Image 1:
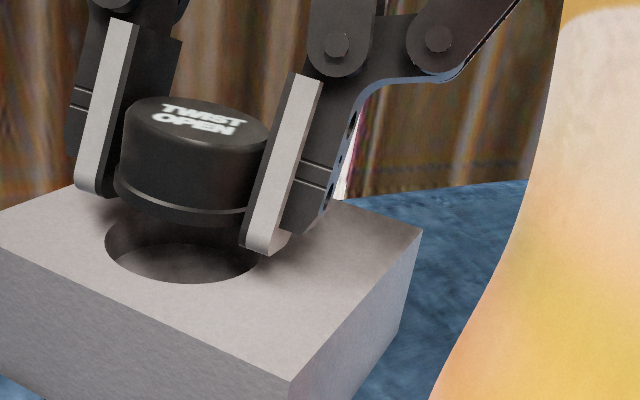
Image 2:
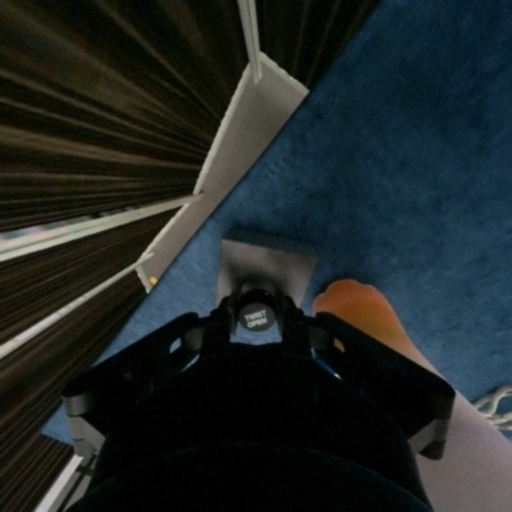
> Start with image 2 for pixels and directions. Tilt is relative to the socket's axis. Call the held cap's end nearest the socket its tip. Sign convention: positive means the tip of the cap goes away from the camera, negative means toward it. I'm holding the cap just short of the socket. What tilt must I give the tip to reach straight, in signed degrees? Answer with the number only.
-3
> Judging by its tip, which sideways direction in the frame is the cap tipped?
Left
